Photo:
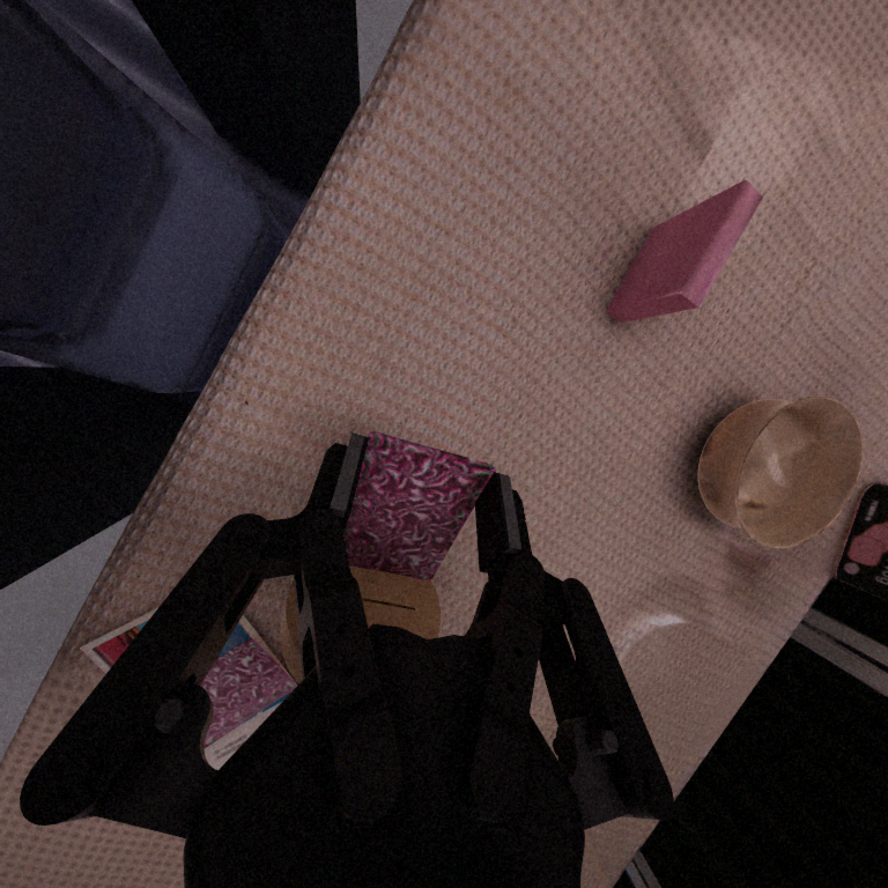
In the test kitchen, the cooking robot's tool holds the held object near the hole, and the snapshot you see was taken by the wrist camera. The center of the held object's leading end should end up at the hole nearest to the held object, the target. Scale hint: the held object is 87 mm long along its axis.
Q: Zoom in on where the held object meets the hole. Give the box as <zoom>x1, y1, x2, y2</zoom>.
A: <zoom>200, 390, 480, 670</zoom>
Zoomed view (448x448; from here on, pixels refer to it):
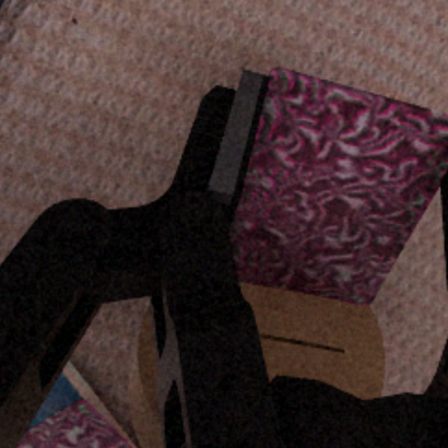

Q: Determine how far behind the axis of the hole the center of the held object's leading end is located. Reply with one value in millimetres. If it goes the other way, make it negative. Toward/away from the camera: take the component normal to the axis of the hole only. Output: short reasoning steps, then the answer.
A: Leading end at (289,290), hole at (271,337)
Gap along the axis ≈ 33.1 mm
Pushed straight in, it lands at (265,347)
Its miss has a component of 11.2 px toward the viewer
Scale that way ≈ 2.5 px/mm
Offset = 11.2 / 2.5 = 4.5 mm
Answer: -4.5

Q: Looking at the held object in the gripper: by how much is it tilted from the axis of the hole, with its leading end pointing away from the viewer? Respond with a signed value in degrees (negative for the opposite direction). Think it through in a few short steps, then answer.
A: Leading end at (289,290)
50 mm back along its center line: (335,192)
If it were straight, that would be at (336,185)
The difference has a component of 6.3 px toward the viewer
At about 2.25 px/mm, that's 6.3 / 2.25 = 2.8 mm
Its back end leans asin(2.8 / 50) = 3° that way, so its leading end points away from the viewer
Answer: +3

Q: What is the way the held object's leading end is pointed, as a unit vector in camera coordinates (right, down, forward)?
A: [-0.36, 0.77, 0.52]
